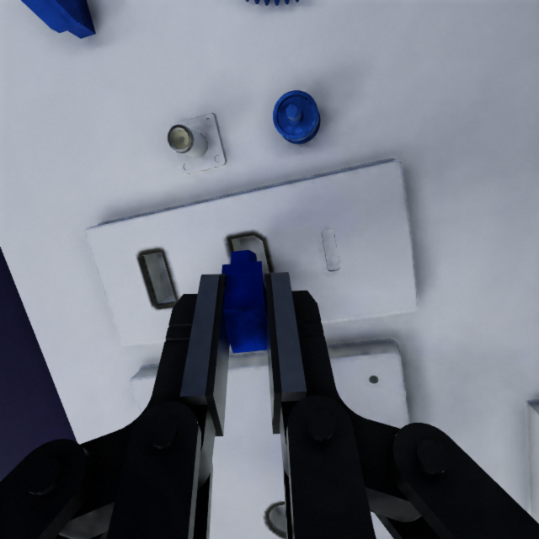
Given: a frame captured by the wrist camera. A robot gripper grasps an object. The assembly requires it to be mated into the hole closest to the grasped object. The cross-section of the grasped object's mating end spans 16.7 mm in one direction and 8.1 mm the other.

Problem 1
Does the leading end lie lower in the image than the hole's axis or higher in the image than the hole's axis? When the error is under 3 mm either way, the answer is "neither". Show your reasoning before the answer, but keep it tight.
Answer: Leading end at [246, 268], hole at [251, 264]
Gap along the axis ≈ 6.8 mm
Pushed straight in, it lands at [251, 264]
Its miss has a component of 0.1 px toward the bottom of the picture
Scale that way ≈ 2.71 px/mm
Offset = 0.1 / 2.71 = 0.0 mm
Answer: neither

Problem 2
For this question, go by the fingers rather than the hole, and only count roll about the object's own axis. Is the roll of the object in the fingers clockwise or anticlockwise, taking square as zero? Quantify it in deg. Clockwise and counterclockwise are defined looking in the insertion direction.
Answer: 6° anticlockwise

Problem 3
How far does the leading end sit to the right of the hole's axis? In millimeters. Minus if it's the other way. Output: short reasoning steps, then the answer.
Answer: Leading end at [246, 268], hole at [251, 264]
Gap along the axis ≈ 6.8 mm
Pushed straight in, it lands at [251, 264]
Its miss has a component of 0.2 px to the left
Scale that way ≈ 2.73 px/mm
Offset = 0.2 / 2.73 = 0.1 mm
Answer: -0.1

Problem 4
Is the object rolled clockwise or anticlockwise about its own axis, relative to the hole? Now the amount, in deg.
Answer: 8° clockwise

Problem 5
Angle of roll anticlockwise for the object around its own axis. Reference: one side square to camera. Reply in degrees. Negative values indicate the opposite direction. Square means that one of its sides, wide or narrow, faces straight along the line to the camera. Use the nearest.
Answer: 8

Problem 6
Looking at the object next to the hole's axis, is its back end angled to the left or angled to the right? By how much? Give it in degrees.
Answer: 12° right

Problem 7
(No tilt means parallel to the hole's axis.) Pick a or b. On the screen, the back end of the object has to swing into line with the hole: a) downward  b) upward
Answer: b

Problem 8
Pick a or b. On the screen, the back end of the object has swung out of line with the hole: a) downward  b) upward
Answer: a

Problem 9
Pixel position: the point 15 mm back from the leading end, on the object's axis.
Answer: [247, 302]

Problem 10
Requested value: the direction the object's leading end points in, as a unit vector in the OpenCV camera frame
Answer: [-0.06, -0.68, 0.73]

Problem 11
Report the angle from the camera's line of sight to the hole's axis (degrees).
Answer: 19
